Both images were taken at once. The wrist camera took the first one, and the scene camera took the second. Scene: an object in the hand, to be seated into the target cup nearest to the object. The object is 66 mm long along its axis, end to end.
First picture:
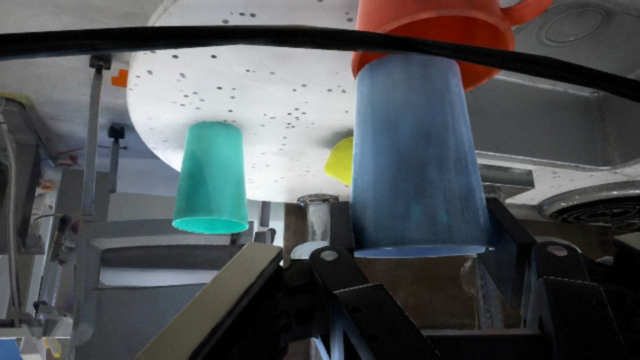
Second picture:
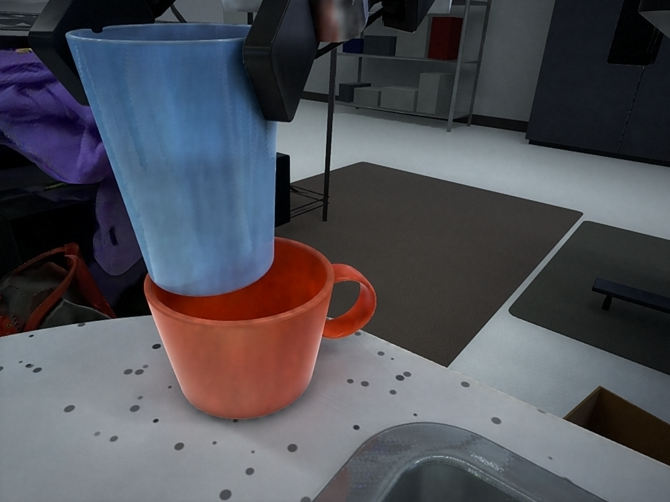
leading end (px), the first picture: x=406, y=75
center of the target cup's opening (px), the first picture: x=430, y=64
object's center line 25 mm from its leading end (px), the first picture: x=411, y=138
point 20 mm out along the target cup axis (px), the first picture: x=436, y=112
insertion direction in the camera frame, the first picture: [-0.02, -0.95, 0.32]
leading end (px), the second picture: x=213, y=262
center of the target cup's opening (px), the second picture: x=242, y=271
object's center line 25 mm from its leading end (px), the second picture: x=202, y=188
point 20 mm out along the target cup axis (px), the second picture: x=239, y=212
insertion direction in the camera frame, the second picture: [-0.04, 0.90, 0.43]
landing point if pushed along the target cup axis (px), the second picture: x=214, y=270
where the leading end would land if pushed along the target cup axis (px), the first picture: x=406, y=68

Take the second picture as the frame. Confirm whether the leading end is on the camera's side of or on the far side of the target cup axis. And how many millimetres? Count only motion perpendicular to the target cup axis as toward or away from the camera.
2 mm to the far side

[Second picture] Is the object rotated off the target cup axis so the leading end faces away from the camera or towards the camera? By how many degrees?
4 degrees away

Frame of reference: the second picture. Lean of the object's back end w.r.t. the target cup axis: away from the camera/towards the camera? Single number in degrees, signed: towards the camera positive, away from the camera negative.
+4

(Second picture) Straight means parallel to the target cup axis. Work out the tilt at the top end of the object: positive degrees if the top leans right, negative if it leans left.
-3°

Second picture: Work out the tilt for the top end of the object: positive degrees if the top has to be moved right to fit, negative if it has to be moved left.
+3°

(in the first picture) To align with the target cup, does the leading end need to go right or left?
right

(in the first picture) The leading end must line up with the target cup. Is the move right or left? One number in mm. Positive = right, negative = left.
+9
